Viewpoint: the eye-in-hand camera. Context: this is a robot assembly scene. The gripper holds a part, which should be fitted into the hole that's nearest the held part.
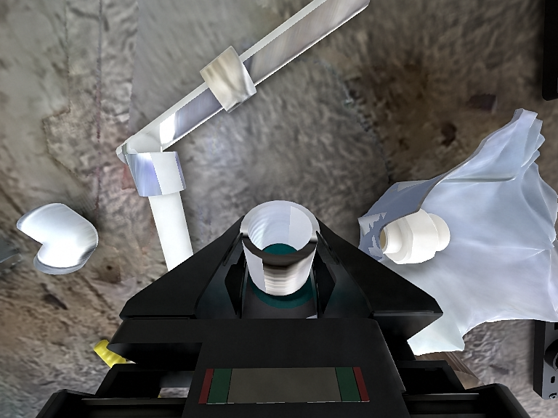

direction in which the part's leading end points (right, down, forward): [-0.01, 0.72, 0.69]
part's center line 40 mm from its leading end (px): (279, 228)
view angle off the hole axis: 26.5°
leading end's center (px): (279, 263)
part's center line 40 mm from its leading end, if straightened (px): (276, 229)
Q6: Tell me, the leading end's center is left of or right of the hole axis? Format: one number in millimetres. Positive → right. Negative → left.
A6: -3.6
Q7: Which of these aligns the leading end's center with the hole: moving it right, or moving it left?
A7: right
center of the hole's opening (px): (284, 268)
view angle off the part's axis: 28.4°
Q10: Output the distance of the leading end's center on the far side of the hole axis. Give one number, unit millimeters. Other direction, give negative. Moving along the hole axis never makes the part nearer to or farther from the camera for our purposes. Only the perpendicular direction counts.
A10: 0.3
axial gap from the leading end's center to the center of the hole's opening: 6.6 mm
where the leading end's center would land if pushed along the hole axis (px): (279, 268)
